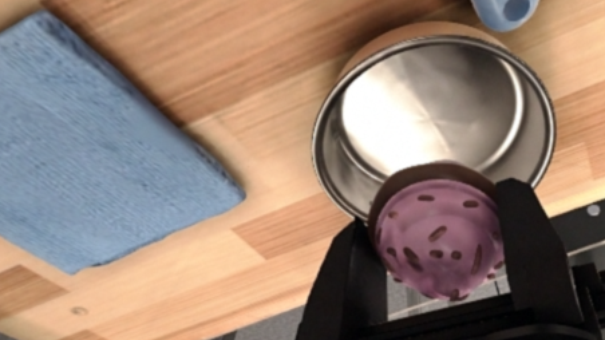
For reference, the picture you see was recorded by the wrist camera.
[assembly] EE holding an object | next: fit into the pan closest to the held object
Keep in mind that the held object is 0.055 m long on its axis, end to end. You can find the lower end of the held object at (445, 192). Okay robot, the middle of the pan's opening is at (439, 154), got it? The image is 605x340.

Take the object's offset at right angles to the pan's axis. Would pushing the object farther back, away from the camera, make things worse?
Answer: Yes
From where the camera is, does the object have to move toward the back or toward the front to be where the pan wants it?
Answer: front
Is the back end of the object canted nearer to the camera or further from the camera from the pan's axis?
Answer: nearer
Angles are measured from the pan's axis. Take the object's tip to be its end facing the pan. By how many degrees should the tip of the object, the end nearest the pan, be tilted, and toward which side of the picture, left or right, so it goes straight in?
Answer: 8.7° to the left
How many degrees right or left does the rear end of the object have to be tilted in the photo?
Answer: 8.7° right.
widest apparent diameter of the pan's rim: 227 px
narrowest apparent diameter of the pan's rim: 183 px
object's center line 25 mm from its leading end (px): (441, 227)
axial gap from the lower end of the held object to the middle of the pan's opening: 10.0 mm
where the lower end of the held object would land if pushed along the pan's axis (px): (442, 175)
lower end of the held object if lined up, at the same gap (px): (442, 170)
